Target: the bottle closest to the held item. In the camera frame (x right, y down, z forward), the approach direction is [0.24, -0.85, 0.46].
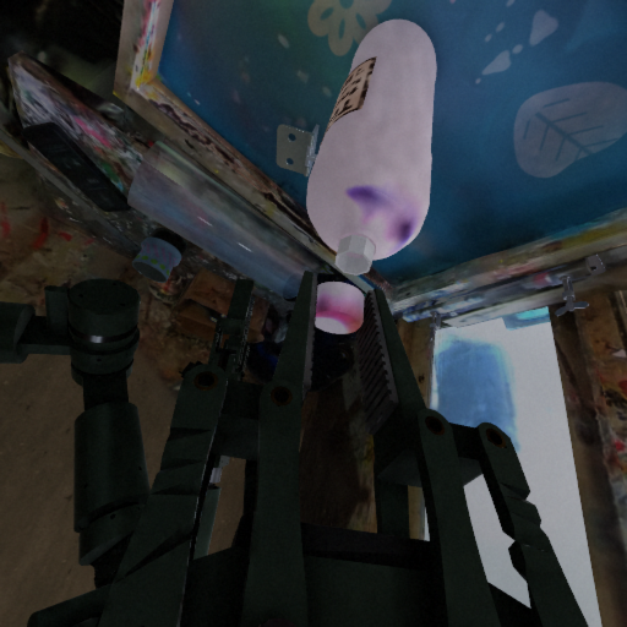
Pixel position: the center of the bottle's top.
(352, 263)
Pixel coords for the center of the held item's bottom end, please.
(338, 296)
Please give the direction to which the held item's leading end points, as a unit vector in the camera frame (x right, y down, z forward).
[0.14, -0.86, 0.49]
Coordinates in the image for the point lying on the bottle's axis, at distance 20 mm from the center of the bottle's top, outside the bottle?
(346, 291)
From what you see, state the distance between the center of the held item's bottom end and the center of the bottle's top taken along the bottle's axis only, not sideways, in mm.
28.2
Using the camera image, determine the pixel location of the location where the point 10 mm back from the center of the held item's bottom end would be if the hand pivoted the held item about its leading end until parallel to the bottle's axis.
(334, 313)
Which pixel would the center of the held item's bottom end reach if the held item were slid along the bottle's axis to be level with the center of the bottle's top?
(348, 256)
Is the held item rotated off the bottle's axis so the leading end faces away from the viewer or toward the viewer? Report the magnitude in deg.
1.2 degrees away
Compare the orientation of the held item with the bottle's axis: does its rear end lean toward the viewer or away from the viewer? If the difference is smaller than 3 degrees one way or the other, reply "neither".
neither
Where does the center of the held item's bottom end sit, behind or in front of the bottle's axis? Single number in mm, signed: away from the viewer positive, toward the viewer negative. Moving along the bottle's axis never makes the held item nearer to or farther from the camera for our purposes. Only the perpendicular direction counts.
-5.3
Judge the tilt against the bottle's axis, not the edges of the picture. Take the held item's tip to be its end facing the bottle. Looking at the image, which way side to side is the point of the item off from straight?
Left
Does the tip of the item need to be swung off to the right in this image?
Yes.
